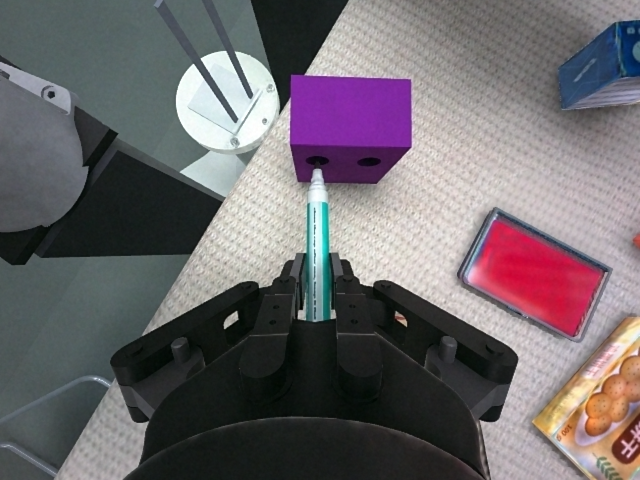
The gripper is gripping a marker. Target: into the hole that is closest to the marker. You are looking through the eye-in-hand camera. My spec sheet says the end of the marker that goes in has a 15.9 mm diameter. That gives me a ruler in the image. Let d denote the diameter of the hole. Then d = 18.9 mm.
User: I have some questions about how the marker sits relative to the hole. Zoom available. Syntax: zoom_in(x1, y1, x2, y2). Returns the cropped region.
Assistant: zoom_in(250, 130, 350, 230)
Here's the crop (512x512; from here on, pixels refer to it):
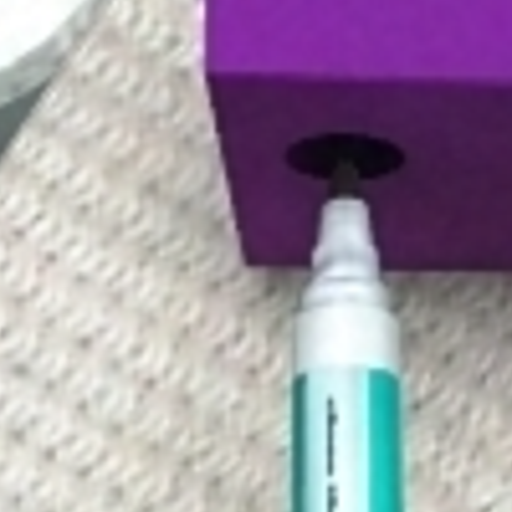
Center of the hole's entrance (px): (344, 158)
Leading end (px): (345, 164)
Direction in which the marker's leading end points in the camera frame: [-0.01, -0.97, 0.24]
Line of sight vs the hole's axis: 69°
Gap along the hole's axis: 2 mm
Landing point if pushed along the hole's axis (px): (345, 153)
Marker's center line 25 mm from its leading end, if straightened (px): (342, 326)

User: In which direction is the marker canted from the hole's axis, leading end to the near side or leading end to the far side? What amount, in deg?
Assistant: 11° to the far side

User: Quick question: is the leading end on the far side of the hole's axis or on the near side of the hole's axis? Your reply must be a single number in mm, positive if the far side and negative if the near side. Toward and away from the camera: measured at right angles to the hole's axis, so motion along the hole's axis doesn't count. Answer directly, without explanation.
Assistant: -2
